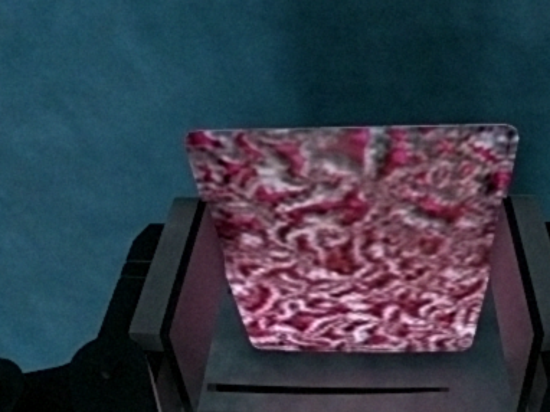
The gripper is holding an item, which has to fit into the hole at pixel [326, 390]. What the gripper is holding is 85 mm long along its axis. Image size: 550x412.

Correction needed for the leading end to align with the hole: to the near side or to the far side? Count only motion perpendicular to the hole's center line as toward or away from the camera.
near side

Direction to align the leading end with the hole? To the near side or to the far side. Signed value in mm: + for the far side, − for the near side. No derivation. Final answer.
-9

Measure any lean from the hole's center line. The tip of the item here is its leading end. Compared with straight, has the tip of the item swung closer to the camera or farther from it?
farther

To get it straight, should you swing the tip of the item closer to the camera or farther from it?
closer

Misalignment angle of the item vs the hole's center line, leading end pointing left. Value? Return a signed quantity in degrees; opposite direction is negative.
-1
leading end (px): (361, 351)
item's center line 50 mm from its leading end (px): (355, 246)
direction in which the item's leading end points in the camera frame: [0.00, 0.66, 0.75]
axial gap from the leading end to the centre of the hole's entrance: 5 mm
